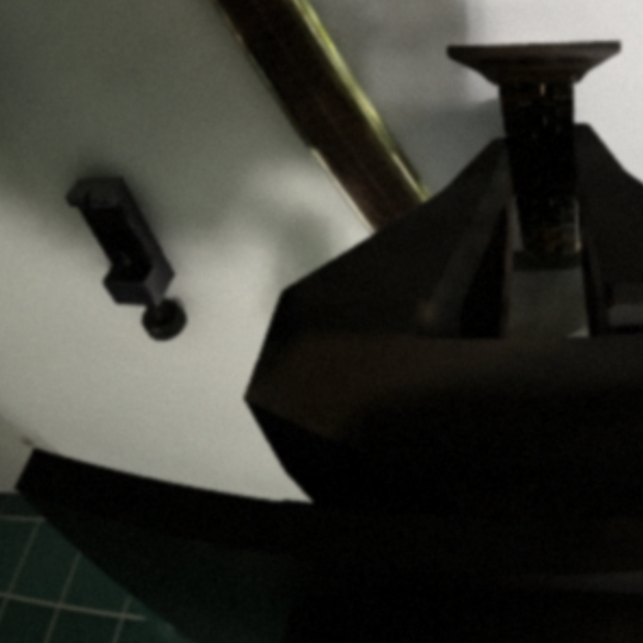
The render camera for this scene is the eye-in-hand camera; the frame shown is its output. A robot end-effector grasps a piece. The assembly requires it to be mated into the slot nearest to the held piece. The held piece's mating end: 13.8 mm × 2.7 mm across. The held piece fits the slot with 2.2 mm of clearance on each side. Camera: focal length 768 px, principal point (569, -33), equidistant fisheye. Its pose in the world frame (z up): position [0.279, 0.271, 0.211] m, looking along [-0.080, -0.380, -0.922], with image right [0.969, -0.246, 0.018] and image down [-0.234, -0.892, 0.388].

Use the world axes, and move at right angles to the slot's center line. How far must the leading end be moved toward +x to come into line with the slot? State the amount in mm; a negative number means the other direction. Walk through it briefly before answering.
Move to the right ≈ -2.2 mm, along [0.98, -0.17, -0.10]
Move further from the camera ≈ 2.3 mm, along [-0.10, 0.02, -0.99]
x: -2.2 × 0.98 + 2.3 × -0.1 = -2.4 mm
Answer: -2.4
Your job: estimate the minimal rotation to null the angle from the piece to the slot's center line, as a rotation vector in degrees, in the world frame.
[0, 0, 2]
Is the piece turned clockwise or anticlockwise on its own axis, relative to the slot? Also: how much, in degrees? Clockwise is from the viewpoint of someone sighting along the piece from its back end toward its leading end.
Clockwise, 1°
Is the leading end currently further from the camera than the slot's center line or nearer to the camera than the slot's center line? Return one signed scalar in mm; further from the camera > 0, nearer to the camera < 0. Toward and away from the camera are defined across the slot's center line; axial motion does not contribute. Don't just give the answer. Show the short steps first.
Leading end at (550, 256), slot at (541, 260)
Gap along the axis ≈ 3.2 mm
Pushed straight in, it lands at (552, 265)
Its miss has a component of 6.8 px nearer to the camera
Scale that way ≈ 2.98 px/mm
Offset = 6.8 / 2.98 = 2.3 mm
Answer: -2.3
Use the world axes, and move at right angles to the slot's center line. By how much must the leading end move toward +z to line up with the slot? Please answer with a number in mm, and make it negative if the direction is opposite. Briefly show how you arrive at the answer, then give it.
Move to the right ≈ -2.2 mm, along [0.98, -0.17, -0.10]
Move further from the camera ≈ 2.3 mm, along [-0.10, 0.02, -0.99]
z: -2.2 × -0.1 + 2.3 × -0.99 = -2.1 mm
Answer: -2.1
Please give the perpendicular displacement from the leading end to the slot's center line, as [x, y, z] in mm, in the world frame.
[-2.4, 0.4, -2.1]
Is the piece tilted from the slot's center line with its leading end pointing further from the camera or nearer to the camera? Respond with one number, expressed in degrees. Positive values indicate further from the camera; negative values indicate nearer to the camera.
0
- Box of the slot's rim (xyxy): [501, 247, 581, 272]
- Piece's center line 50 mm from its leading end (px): (534, 68)
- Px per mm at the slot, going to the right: 4.3
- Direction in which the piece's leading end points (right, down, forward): [0.05, 0.92, 0.39]
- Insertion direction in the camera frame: [0.08, 0.92, 0.39]
